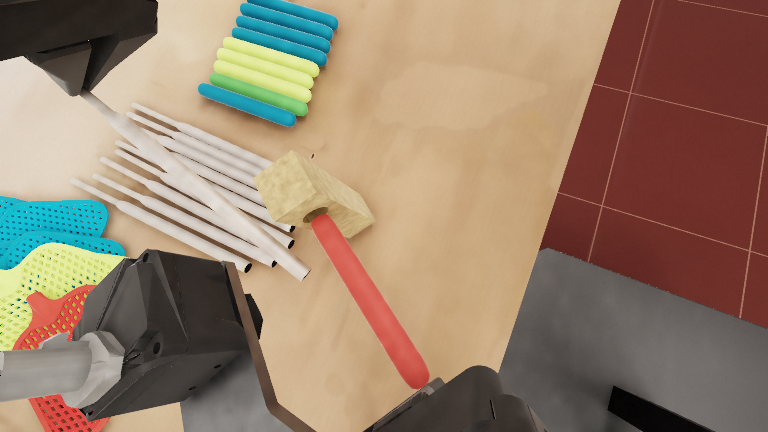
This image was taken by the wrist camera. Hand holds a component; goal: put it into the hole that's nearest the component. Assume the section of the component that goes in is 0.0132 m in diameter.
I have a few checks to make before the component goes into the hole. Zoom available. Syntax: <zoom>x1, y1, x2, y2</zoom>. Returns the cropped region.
<zoom>240, 180, 360, 300</zoom>
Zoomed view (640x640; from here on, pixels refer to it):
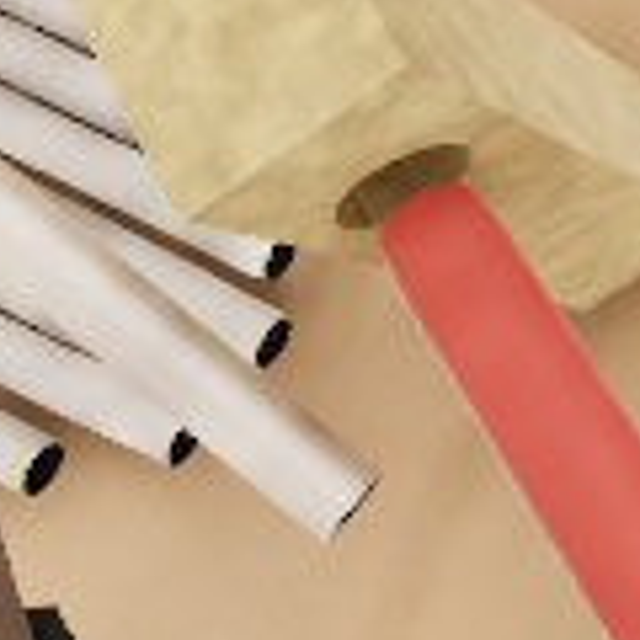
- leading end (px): (421, 210)
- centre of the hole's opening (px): (404, 186)
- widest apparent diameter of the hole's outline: 152 px
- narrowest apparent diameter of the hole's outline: 55 px
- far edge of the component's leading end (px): (431, 227)
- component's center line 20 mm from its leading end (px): (517, 362)
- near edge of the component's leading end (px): (411, 192)
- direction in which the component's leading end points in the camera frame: [-0.55, -0.79, 0.26]
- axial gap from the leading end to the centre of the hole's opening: 1.2 mm
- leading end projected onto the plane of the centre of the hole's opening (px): (416, 201)
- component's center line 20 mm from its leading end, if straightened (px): (508, 368)
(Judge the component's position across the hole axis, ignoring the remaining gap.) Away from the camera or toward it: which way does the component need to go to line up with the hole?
toward
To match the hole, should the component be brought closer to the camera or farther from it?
Closer
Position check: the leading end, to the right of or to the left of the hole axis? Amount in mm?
right, 0.4 mm
